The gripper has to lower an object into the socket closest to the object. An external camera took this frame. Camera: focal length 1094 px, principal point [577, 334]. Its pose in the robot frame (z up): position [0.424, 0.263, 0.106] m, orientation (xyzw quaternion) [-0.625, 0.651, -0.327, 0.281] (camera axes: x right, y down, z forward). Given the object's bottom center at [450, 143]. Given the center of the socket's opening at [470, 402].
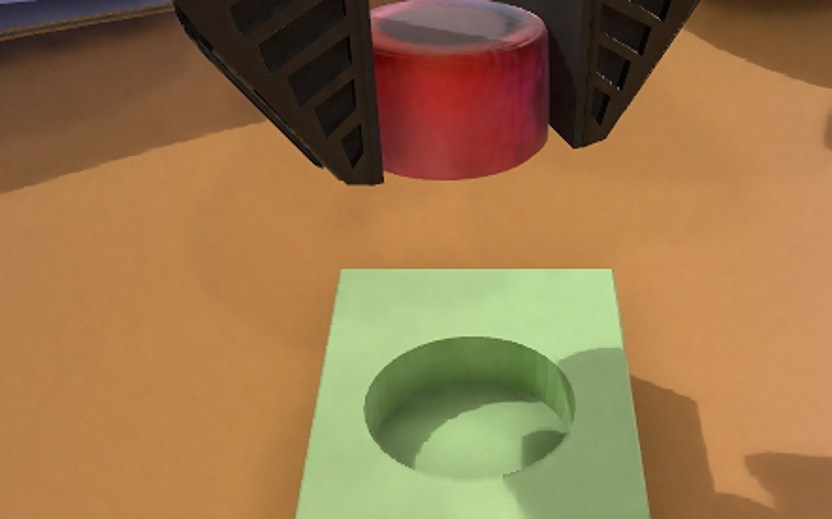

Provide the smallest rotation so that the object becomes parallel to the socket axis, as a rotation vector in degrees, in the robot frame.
[1, -6, 0]

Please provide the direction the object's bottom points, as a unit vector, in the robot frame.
[-0.11, -0.02, -0.99]

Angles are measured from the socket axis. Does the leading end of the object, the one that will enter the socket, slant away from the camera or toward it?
toward

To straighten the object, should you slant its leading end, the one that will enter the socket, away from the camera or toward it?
away

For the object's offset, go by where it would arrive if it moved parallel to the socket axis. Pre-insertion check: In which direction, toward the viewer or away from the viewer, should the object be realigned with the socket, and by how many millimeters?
Toward the viewer, 14 mm

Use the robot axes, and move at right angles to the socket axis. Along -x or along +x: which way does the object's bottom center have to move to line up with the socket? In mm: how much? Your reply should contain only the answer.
-x, 14 mm

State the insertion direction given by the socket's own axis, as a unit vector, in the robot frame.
[0.00, 0.00, -1.00]

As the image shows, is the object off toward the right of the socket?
No

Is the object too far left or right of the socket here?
left
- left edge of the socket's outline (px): [363, 406]
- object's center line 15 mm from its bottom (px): [444, 24]
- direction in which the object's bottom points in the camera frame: [-0.01, 0.84, 0.54]
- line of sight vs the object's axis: 67°
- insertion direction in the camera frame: [-0.04, 0.78, 0.63]
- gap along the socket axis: 31 mm
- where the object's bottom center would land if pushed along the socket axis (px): [457, 337]
